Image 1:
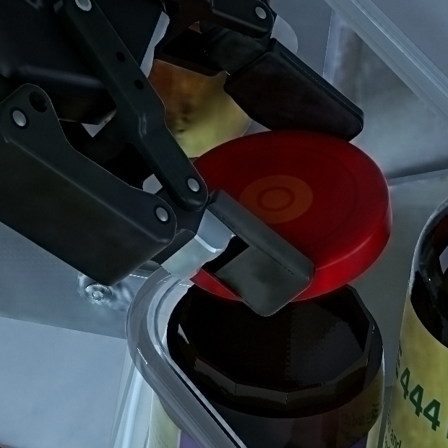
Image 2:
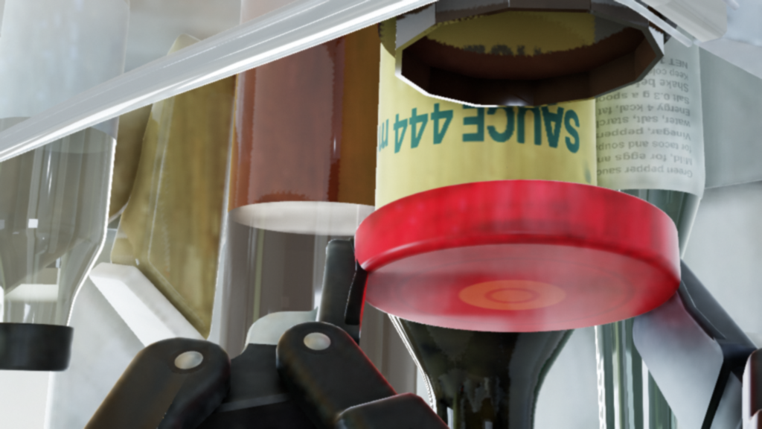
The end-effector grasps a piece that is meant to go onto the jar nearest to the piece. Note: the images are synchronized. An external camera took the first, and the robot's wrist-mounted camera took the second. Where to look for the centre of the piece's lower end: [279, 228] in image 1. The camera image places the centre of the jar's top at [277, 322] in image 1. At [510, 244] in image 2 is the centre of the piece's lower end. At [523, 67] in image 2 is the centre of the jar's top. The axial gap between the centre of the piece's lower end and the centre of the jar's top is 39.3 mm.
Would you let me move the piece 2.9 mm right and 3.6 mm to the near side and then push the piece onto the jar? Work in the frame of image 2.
Not yet. That move goes the wrong way. Tilt the piece's tail end 12 degrees to the far side, pivoting on its leading end. Shift the piece 2.9 mm right and 3.6 mm to the far side. Then guide it straight on.
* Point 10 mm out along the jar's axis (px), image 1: [280, 297]
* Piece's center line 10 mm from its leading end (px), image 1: [276, 201]
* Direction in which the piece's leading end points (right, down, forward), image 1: [0.13, 0.74, 0.66]
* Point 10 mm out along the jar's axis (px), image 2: [523, 111]
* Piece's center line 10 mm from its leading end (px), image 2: [511, 291]
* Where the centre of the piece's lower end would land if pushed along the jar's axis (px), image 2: [509, 61]
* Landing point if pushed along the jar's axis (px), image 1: [264, 328]

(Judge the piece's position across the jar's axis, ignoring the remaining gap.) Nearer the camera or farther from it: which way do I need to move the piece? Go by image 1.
Farther from it.

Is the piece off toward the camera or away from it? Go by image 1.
toward

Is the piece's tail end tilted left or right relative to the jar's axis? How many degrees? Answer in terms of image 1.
12 degrees left

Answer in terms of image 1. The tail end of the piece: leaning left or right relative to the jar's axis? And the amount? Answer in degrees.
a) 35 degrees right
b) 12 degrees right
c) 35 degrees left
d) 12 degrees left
d
